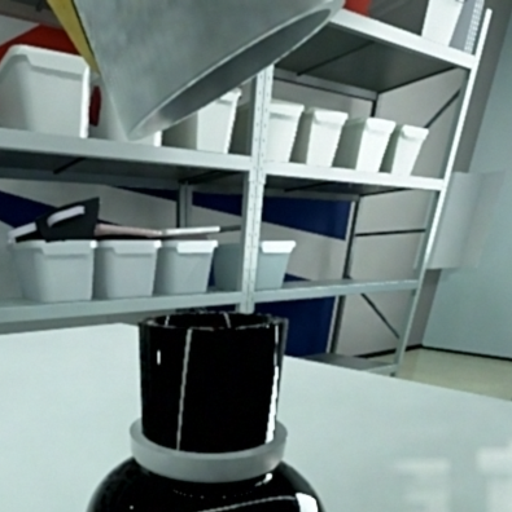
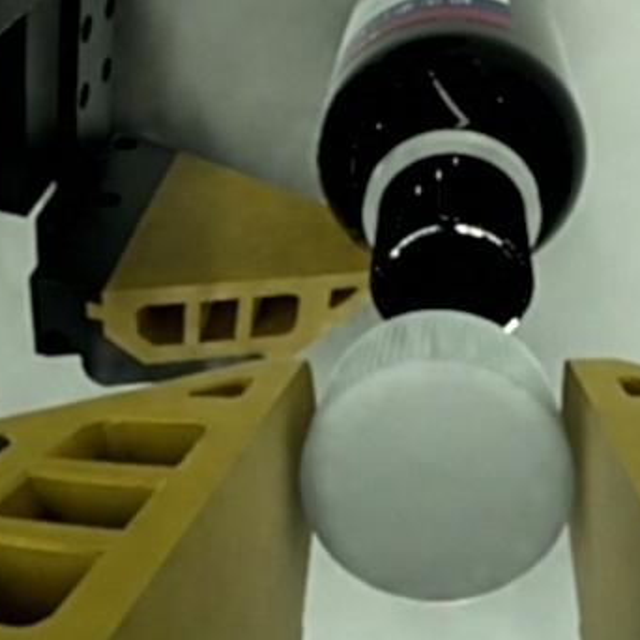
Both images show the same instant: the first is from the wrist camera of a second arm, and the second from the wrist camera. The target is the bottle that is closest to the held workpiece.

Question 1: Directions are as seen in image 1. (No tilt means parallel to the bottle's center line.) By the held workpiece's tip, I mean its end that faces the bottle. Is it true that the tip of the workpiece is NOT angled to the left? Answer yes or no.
yes

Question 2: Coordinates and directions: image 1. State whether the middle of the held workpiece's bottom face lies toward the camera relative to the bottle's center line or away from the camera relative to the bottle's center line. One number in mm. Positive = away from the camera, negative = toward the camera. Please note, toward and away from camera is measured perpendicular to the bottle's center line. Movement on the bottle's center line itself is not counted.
-2

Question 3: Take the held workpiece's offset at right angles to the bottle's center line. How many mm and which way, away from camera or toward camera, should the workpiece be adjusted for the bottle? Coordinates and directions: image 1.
2 mm away from the camera.

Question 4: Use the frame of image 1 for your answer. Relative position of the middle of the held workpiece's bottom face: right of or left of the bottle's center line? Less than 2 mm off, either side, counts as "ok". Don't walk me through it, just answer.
ok

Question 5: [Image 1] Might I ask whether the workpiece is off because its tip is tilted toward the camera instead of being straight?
No
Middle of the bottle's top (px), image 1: x=211, y=319
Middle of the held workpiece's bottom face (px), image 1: x=226, y=80
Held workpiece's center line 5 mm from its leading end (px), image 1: x=212, y=26
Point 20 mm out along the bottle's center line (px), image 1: x=218, y=160
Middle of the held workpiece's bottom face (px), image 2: x=438, y=423
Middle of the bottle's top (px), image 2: x=451, y=286
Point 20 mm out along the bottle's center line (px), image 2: x=452, y=380
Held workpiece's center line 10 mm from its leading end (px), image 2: x=437, y=455
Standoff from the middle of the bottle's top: 28 mm
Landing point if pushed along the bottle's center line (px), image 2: x=440, y=286
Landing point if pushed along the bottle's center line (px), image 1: x=215, y=320
